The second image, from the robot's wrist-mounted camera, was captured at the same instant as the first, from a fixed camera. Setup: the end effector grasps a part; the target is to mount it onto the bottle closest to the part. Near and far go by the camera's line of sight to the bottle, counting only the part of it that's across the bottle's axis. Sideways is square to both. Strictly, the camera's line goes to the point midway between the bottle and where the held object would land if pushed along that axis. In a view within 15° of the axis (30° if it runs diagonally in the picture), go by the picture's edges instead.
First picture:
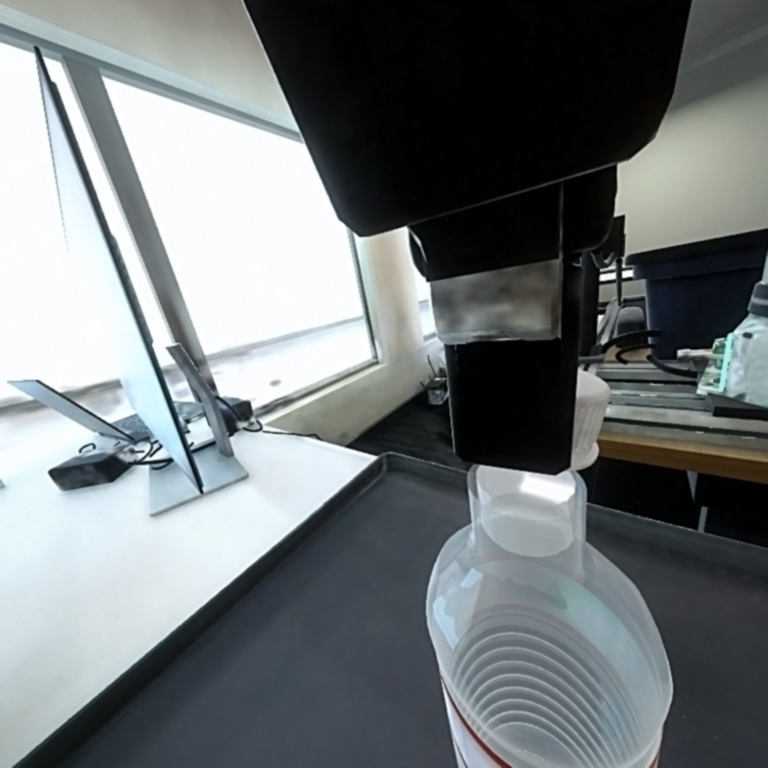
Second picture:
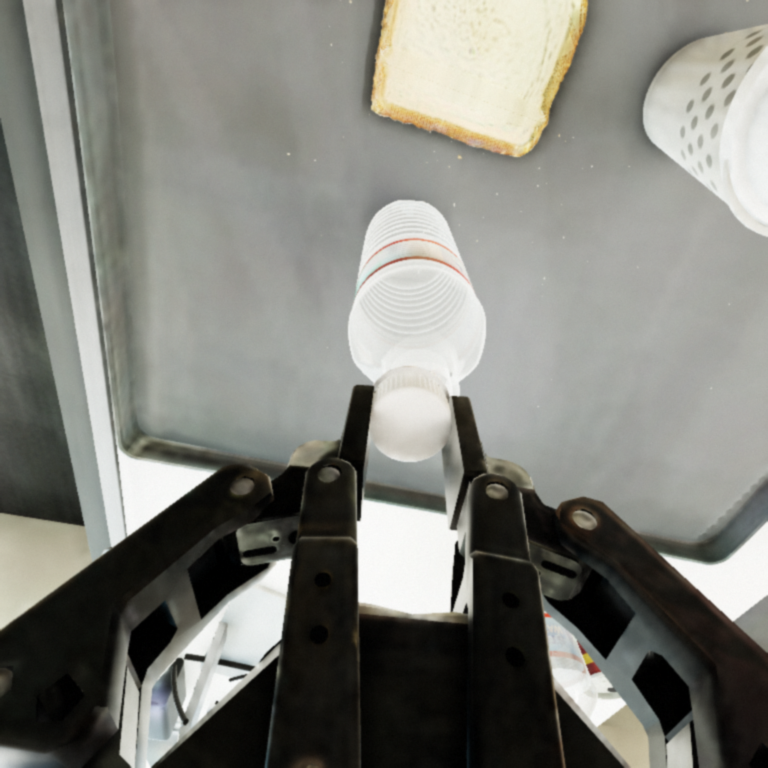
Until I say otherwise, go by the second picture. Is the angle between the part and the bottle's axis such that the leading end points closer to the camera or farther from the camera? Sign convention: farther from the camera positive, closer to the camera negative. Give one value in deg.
11
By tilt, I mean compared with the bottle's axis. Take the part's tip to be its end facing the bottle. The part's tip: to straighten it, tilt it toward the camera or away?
Toward, by 11°.
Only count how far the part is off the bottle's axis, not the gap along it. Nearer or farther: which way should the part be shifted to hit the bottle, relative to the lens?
Farther
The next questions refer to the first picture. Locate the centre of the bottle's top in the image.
[522, 475]
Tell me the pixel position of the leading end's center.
[530, 437]
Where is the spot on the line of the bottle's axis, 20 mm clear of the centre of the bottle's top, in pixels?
[518, 401]
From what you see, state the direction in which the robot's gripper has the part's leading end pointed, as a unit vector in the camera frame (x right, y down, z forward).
[0.00, 0.93, 0.38]
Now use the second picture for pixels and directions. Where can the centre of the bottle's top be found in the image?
[420, 395]
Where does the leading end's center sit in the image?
[408, 404]
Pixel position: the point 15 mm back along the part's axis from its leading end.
[410, 424]
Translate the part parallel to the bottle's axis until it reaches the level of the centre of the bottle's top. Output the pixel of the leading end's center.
[408, 389]
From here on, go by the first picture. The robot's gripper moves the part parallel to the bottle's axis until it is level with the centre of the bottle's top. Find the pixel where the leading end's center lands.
[531, 466]
